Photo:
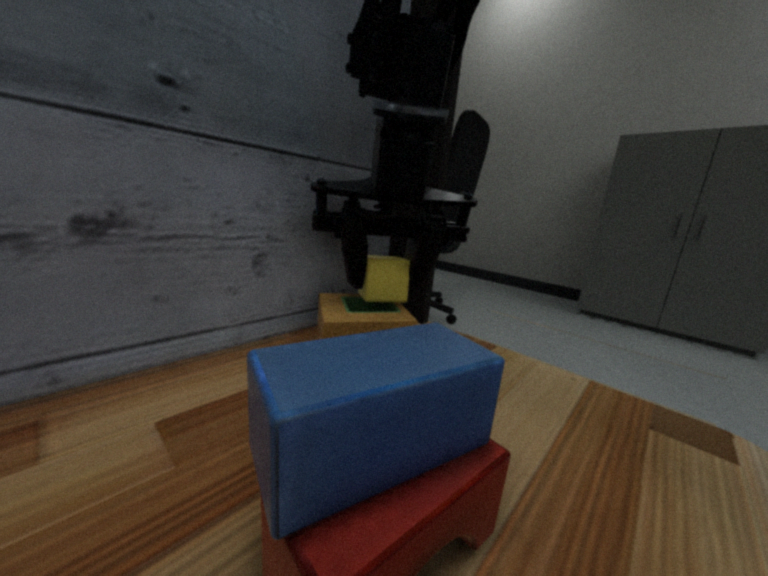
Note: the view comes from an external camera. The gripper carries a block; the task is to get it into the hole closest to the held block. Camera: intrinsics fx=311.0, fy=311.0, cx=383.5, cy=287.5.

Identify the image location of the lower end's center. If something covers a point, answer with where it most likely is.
[381, 298]
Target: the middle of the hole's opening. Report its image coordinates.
[369, 304]
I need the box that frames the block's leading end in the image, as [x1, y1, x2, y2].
[357, 293, 407, 303]
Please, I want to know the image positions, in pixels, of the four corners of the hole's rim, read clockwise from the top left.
[343, 297], [386, 297], [398, 311], [349, 311]
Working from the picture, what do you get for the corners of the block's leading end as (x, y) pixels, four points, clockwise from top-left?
[357, 293], [395, 294], [407, 303], [364, 302]
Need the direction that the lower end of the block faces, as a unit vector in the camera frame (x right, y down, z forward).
[-0.08, 0.98, 0.17]
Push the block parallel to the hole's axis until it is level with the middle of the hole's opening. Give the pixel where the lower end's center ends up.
[381, 300]
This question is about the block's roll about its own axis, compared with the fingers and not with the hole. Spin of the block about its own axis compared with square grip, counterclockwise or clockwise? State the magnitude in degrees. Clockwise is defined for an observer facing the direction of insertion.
Counterclockwise, 6°
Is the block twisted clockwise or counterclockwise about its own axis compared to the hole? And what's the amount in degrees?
Clockwise, 1°
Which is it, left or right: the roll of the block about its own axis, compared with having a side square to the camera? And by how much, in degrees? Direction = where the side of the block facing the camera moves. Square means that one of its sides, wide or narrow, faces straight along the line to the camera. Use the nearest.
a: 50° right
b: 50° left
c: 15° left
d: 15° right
d
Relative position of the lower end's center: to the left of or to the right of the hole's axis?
Right
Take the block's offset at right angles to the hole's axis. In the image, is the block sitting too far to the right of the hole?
Yes
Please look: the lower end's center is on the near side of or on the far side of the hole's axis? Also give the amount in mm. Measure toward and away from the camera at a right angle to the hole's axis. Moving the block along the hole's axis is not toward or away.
Hard to tell from this view: probably between 3 mm to the far side and 13 mm to the far side. I'd look again from closer, or from another side.
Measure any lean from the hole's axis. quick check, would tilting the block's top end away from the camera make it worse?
yes
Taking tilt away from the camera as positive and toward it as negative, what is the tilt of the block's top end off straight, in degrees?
+5°
